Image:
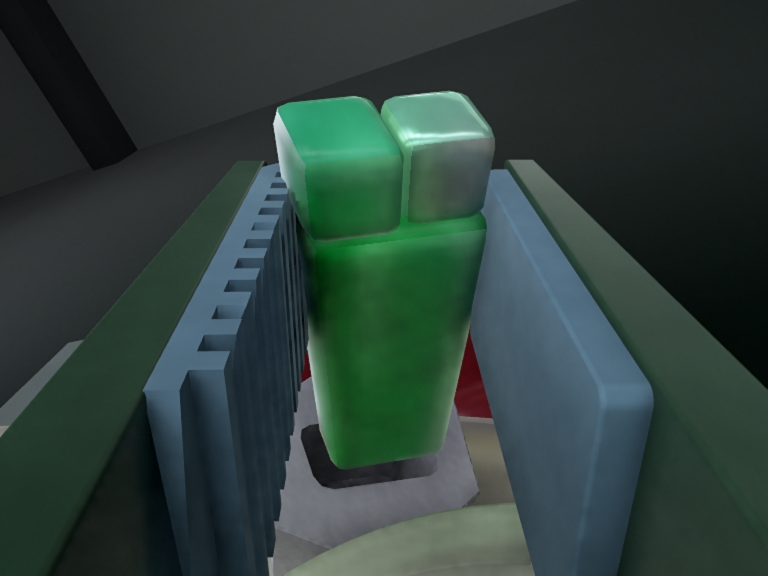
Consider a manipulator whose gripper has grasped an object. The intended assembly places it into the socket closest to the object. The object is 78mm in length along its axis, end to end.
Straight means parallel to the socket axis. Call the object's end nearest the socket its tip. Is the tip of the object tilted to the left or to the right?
The tip is tilted to the right.

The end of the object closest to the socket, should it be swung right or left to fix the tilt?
It should be swung left.

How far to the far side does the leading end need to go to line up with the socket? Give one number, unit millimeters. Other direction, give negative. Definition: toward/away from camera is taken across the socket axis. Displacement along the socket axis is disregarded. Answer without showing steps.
-1.0

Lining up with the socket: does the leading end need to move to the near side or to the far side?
near side

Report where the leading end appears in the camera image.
(380, 441)

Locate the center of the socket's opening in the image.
(369, 450)

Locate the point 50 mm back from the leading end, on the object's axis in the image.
(391, 288)

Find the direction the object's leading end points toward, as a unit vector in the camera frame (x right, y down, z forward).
[-0.03, 0.59, 0.81]

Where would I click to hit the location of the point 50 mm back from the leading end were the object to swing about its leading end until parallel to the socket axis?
(430, 290)

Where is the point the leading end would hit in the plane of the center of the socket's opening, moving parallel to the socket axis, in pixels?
(378, 447)

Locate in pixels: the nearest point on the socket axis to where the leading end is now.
(371, 443)
